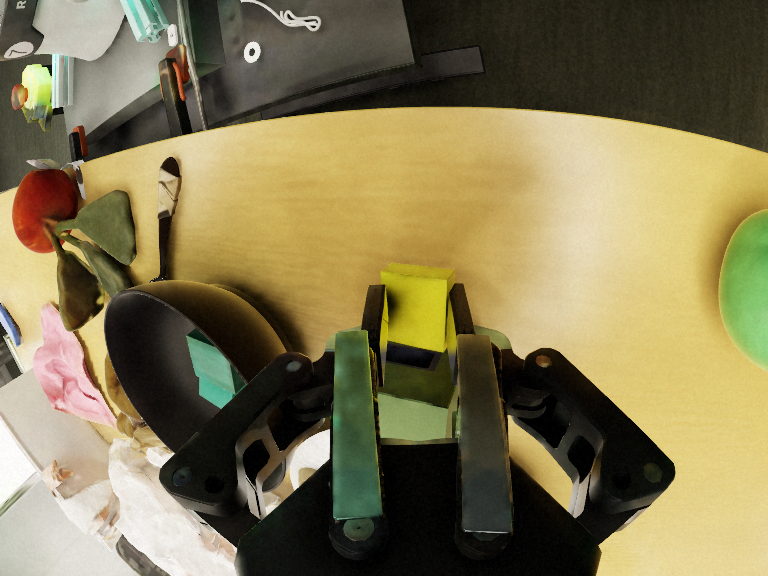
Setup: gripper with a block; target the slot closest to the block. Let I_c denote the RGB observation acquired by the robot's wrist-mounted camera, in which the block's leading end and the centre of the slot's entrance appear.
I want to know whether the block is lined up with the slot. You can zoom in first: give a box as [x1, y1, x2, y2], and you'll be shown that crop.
[300, 230, 510, 440]
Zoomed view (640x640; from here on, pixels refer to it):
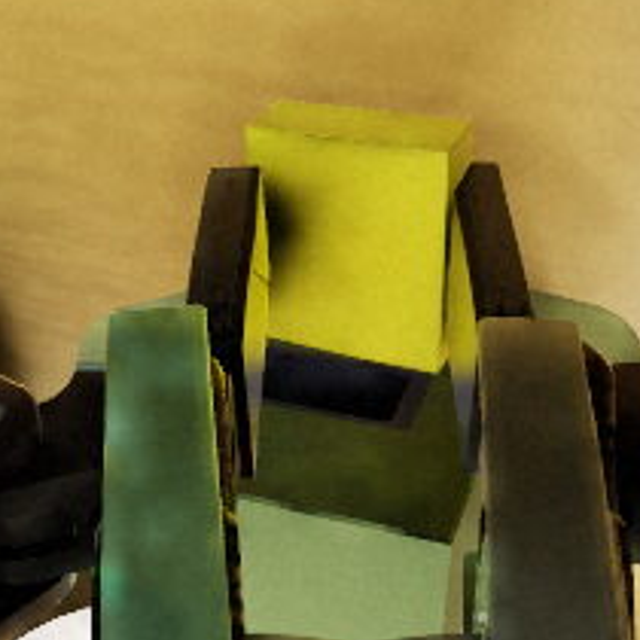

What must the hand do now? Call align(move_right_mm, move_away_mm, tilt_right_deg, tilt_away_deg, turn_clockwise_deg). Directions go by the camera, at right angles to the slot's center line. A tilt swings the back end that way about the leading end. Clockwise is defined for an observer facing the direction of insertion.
align(-7.2, 7.3, 1, -1, -5)

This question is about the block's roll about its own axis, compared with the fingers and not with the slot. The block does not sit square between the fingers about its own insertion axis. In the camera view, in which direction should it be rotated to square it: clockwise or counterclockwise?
Counterclockwise

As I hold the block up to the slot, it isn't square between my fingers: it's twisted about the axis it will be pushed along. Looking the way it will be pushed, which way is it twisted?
Clockwise

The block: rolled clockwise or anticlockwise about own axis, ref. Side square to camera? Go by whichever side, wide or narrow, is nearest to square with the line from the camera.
Clockwise
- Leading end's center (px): [358, 337]
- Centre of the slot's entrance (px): [310, 382]
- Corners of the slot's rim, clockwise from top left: [238, 344], [412, 376], [389, 423], [206, 386]
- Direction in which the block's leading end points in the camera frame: [0.04, 0.92, 0.40]
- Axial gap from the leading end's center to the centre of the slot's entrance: 12.9 mm
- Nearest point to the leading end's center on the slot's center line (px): [309, 310]
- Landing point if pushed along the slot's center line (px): [357, 410]
